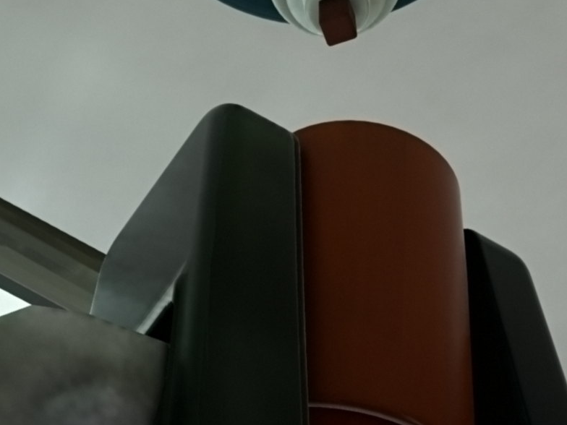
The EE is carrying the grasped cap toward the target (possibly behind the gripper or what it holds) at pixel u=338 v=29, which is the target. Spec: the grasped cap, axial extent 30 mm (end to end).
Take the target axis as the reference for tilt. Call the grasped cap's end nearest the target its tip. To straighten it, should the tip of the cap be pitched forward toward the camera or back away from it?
The tip should be pitched back away from the camera.
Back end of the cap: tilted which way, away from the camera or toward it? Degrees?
Away from the camera, 14°
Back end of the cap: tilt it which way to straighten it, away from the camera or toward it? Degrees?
Toward the camera, 14°
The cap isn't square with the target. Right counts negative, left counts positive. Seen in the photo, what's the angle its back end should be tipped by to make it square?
-7°
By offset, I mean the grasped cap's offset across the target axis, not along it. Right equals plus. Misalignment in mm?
1 mm
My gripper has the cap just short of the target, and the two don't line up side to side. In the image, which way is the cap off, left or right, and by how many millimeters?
Right, 1 mm
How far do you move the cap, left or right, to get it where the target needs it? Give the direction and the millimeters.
1 mm left
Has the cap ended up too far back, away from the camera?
Yes
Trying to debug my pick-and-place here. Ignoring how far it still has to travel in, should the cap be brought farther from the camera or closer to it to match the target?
Closer
